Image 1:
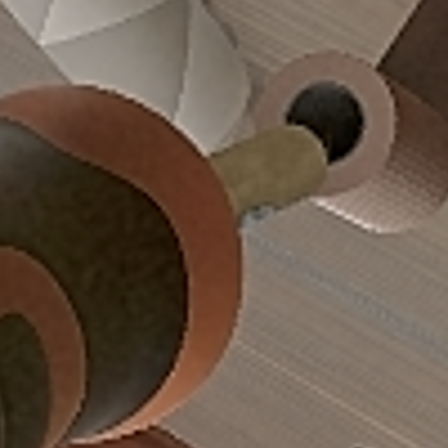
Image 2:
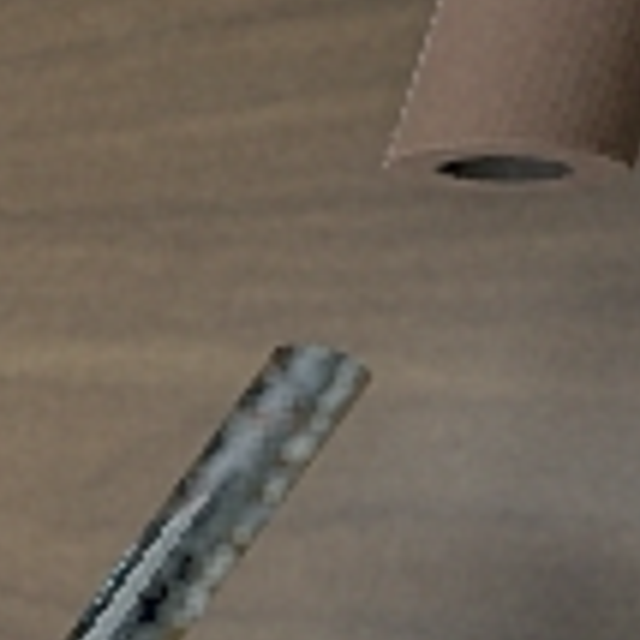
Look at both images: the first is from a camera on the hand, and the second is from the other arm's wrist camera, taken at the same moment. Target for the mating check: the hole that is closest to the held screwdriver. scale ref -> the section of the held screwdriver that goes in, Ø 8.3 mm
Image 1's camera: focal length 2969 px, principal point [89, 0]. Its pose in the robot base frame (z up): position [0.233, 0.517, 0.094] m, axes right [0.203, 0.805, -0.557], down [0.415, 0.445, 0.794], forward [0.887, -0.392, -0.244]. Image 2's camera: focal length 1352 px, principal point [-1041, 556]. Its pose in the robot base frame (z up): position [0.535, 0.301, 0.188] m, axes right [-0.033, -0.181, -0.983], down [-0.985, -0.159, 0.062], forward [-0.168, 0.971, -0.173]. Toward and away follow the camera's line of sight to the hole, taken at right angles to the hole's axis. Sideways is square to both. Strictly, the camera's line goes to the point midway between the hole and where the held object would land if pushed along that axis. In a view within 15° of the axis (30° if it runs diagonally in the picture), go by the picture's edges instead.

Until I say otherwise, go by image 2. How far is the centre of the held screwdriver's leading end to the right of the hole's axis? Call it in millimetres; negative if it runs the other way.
-7.9
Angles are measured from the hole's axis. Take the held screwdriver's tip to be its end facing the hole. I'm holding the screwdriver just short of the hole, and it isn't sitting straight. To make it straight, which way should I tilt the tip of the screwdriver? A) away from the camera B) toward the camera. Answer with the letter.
B
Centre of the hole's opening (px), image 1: [324, 123]
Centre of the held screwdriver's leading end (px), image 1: [291, 162]
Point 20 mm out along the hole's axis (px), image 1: [275, 94]
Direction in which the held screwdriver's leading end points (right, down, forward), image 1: [0.44, -0.12, 0.89]
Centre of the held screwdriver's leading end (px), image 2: [323, 363]
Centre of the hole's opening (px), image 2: [502, 169]
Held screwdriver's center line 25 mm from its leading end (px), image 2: [180, 560]
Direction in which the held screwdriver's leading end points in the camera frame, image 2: [0.53, -0.84, -0.09]
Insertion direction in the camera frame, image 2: [0.22, -0.97, -0.12]
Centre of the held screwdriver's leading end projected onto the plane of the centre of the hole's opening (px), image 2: [392, 162]
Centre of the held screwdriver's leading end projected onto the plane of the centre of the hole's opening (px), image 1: [343, 190]
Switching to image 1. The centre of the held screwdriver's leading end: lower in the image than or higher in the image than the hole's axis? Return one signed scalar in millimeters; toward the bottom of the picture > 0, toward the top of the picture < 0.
5.5
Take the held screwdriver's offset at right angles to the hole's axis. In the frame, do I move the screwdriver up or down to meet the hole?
up
